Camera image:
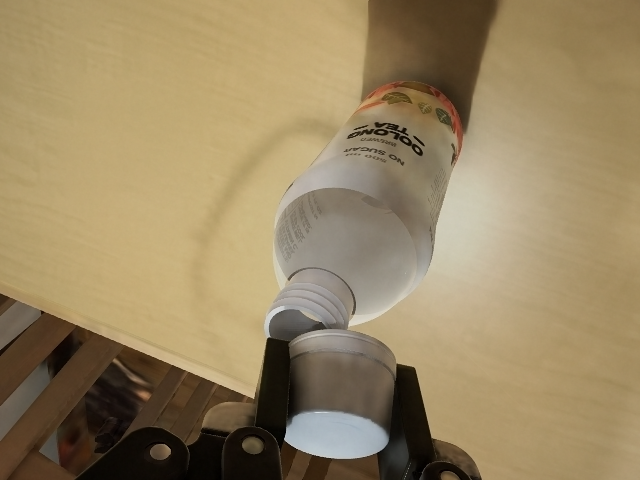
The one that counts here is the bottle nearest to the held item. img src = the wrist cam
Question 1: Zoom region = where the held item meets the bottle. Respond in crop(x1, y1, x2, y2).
crop(200, 150, 530, 480)
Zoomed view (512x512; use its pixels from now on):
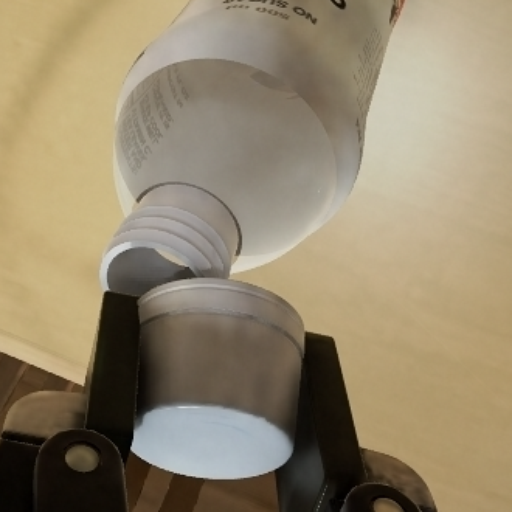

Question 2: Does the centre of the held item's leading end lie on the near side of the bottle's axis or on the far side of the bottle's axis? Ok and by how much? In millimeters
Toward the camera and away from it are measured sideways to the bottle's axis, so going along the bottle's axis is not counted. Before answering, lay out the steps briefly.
Leading end at [216, 326], bottle at [154, 289]
Gap along the axis ≈ 12.8 mm
Pushed straight on, it lands at [234, 283]
Its miss has a component of 40.6 px to the near side
Scale that way ≈ 3.54 px/mm
Offset = 40.6 / 3.54 = 11.5 mm
Answer: 11.5 mm to the near side

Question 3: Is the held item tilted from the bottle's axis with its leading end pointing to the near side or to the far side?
near side
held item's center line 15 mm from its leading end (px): [210, 400]
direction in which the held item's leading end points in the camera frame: [0.10, -0.72, 0.68]
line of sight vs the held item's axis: 59°
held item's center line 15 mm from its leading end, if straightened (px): [192, 384]
